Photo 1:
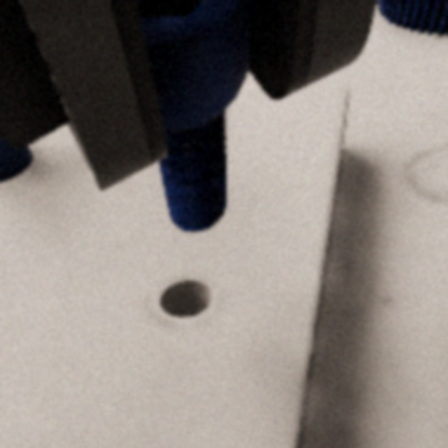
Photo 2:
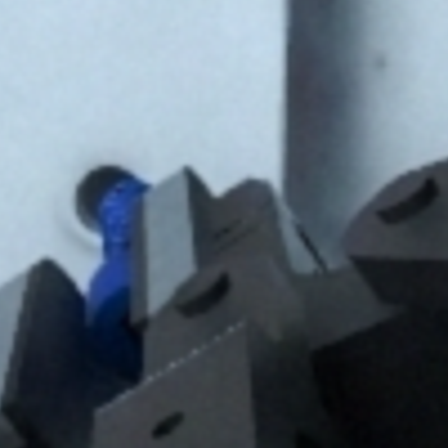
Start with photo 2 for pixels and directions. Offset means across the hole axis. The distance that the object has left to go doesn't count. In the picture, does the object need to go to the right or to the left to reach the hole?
It needs to go to the left.
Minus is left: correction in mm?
-3.4 mm
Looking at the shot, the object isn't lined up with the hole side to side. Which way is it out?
Right
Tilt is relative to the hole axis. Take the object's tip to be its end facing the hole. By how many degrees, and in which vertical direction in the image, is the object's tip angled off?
22.3° up
